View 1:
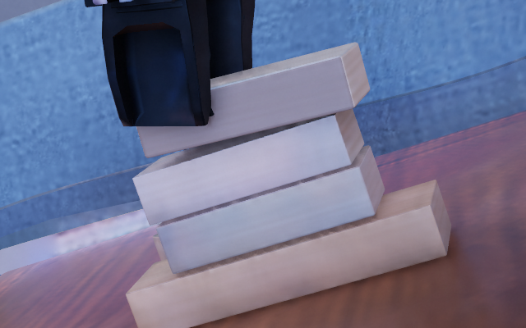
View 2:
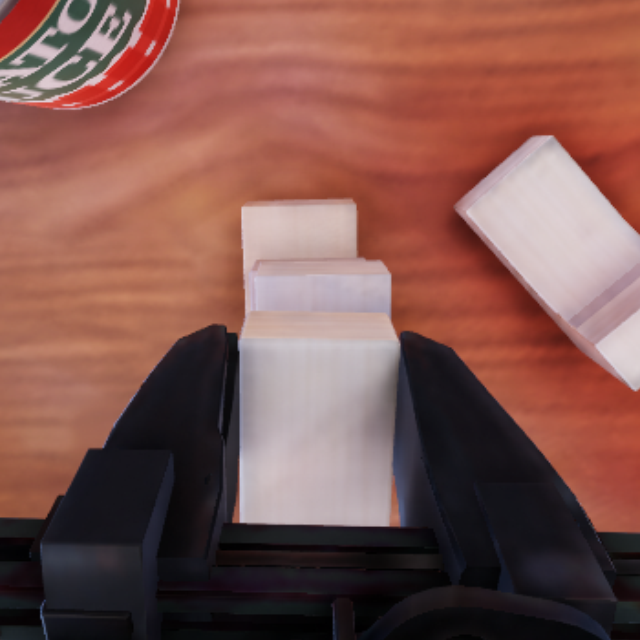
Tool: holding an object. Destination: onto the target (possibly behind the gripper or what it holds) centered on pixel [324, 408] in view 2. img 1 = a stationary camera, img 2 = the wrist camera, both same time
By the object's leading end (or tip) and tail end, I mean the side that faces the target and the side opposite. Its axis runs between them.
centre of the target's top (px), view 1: (242, 136)
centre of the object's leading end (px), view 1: (259, 124)
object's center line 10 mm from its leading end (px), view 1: (250, 90)
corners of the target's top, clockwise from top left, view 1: (130, 179), (159, 156), (350, 95), (335, 114)
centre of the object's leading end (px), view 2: (314, 441)
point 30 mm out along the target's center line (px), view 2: (329, 492)
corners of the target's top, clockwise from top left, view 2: (253, 274), (393, 273), (390, 532), (260, 532)
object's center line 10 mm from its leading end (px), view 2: (315, 470)
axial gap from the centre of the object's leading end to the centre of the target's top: 2.1 mm
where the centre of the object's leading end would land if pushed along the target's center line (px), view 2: (314, 436)
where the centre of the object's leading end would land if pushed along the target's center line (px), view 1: (262, 131)
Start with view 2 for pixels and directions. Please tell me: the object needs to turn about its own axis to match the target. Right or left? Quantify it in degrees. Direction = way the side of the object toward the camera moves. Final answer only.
left, 2°
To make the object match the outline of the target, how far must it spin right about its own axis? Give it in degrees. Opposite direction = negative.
-2
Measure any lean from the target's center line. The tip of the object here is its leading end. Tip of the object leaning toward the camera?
Yes
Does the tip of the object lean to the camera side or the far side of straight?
It leans to the camera side, by 4°.
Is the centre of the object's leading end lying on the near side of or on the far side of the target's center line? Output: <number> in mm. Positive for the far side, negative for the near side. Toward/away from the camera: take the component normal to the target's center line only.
6.7
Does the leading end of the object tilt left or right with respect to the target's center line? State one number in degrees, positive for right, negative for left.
0
